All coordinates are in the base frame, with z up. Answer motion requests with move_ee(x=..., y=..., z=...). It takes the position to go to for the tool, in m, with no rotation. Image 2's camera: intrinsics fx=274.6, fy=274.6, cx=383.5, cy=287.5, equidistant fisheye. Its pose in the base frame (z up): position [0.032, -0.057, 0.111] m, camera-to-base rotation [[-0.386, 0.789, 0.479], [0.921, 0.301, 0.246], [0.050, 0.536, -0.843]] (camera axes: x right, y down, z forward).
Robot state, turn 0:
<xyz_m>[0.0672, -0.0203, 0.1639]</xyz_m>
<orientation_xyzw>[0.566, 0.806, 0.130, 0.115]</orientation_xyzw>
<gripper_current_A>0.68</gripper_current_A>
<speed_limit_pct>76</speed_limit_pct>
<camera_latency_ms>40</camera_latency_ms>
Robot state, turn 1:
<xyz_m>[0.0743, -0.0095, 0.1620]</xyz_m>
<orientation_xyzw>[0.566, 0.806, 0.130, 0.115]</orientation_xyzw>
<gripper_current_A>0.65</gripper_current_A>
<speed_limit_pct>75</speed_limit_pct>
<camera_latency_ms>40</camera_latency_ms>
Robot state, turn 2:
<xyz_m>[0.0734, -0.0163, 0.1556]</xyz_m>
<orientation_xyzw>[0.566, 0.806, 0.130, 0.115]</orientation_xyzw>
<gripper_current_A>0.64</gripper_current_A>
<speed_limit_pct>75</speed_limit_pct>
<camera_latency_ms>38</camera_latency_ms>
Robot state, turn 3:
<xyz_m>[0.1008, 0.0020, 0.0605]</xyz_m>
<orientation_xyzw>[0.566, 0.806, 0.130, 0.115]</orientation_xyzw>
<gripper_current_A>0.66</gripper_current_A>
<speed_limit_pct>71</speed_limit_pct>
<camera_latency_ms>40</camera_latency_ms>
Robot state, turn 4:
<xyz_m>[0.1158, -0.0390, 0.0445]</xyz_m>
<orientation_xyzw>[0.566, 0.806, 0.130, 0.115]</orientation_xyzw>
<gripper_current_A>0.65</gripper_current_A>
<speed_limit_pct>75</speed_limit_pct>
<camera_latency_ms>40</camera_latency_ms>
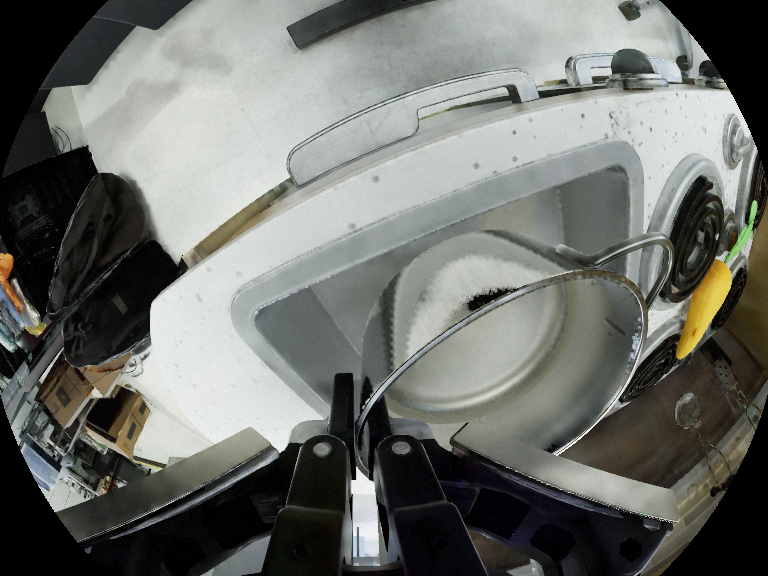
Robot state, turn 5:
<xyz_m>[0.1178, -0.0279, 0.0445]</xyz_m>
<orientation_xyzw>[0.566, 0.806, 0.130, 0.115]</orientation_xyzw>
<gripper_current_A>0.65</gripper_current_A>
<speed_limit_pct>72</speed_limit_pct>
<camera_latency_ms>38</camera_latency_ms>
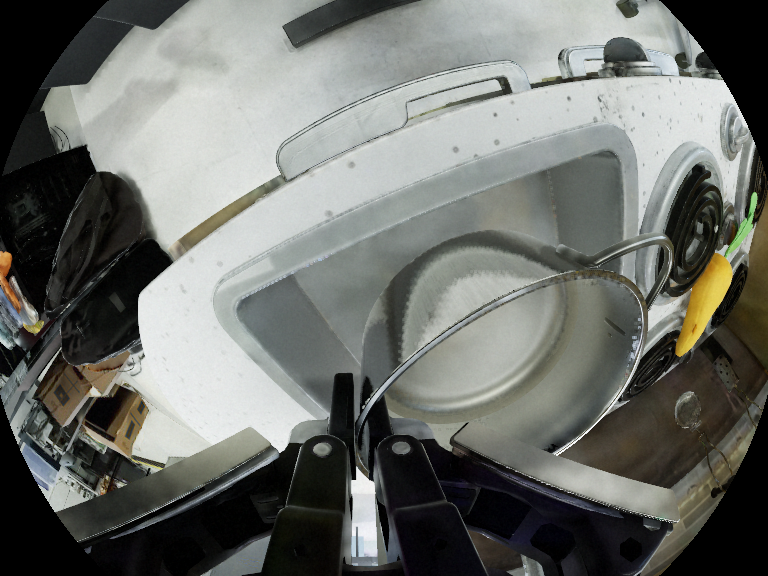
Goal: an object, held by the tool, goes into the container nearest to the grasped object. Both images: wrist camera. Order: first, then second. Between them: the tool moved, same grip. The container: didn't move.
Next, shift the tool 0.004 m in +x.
move_ee(x=0.1218, y=-0.0279, z=0.0445)
